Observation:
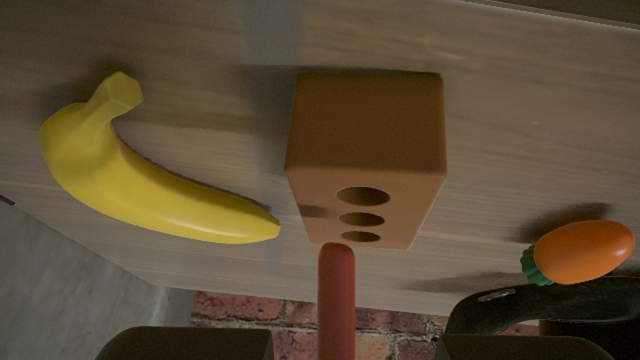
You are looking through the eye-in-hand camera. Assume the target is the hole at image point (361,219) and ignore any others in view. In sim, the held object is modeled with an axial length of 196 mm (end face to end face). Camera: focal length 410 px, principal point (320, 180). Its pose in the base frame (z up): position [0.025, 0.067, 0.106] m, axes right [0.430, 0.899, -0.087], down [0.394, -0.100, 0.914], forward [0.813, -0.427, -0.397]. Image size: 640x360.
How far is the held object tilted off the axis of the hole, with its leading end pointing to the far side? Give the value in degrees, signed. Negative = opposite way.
2

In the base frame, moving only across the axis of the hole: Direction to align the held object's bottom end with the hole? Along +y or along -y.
+y

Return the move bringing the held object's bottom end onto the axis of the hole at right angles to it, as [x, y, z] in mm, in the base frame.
[10.1, 6.3, 0.0]

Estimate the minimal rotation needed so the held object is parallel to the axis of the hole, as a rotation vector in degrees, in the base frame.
[0, 2, 0]

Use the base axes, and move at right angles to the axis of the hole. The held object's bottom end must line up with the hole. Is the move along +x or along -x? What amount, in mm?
+x, 10.1 mm

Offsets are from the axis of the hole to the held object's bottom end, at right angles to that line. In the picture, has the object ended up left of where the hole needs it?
Yes

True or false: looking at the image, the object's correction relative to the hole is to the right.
True

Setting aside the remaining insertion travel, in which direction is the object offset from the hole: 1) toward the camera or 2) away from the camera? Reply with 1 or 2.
1

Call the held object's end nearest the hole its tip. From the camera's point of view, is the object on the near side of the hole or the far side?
The near side.

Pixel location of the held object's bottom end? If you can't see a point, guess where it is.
(336, 244)

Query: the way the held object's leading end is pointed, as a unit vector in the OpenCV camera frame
[0.10, -0.90, 0.43]

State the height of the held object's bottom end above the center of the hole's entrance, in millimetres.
13.4 mm

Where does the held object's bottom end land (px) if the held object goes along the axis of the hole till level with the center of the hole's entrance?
(338, 213)
